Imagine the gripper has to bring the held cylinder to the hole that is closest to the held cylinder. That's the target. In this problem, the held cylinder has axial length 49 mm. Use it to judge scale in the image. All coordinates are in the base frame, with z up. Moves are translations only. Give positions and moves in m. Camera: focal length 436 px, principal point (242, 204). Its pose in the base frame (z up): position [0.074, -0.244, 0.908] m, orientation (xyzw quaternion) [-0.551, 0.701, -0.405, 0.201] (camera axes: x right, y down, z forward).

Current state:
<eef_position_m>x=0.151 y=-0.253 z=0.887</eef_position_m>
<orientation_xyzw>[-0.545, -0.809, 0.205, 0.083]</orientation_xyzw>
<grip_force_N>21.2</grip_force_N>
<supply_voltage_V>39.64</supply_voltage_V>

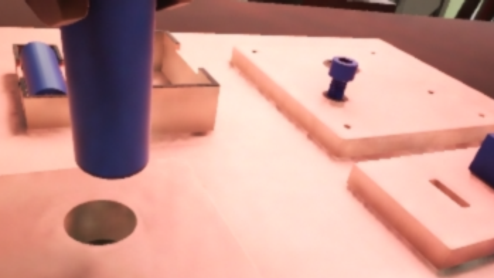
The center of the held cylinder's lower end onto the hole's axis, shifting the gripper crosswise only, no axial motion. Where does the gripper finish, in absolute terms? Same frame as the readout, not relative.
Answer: x=0.153 y=-0.250 z=0.887

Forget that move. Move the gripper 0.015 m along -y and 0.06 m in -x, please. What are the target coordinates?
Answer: x=0.091 y=-0.268 z=0.887
